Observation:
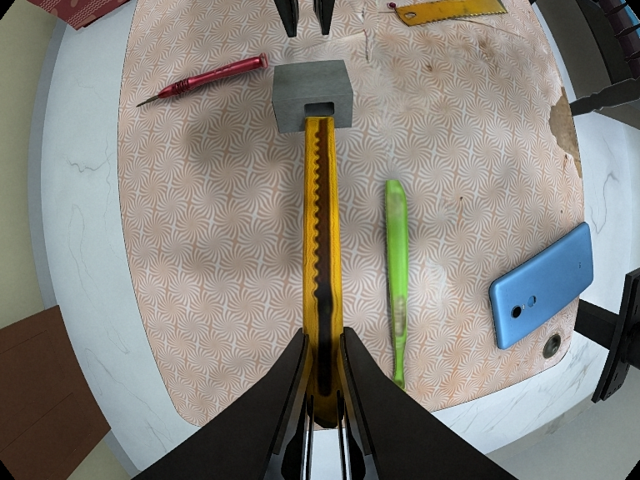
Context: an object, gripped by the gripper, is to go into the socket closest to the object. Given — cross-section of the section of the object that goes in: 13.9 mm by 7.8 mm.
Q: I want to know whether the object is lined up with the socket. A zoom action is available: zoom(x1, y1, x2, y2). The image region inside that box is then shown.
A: zoom(240, 80, 390, 230)
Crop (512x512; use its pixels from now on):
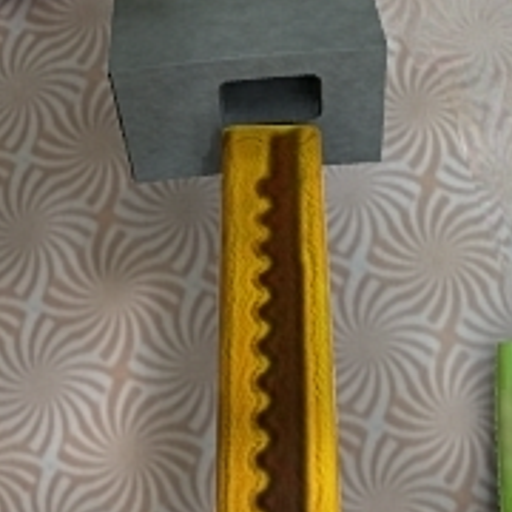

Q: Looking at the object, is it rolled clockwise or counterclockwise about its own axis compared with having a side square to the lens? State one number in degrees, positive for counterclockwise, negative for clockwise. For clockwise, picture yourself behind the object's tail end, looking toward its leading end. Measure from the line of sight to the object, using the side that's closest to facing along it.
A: 0

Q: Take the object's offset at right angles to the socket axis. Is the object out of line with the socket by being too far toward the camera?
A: No

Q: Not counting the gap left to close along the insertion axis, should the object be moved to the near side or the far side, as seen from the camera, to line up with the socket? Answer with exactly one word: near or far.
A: near
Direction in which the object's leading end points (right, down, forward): [-0.01, -0.94, 0.34]

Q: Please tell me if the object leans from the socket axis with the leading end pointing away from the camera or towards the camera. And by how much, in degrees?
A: 3° towards

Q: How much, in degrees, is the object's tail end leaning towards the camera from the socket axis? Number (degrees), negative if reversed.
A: -3
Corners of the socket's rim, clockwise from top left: (216,82), (322,73), (322,118), (222,127)
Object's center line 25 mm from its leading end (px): (273,275)

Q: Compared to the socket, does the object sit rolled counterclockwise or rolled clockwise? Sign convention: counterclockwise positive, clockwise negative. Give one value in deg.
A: -2
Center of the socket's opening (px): (270,100)

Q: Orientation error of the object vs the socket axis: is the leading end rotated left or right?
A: Right

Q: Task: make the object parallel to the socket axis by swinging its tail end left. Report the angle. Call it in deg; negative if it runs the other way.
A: -4
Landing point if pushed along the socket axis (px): (269,128)
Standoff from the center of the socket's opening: 2.7 mm
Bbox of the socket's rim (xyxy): [216, 73, 322, 127]
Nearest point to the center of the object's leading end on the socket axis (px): (272,112)
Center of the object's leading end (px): (271,140)
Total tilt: 5°
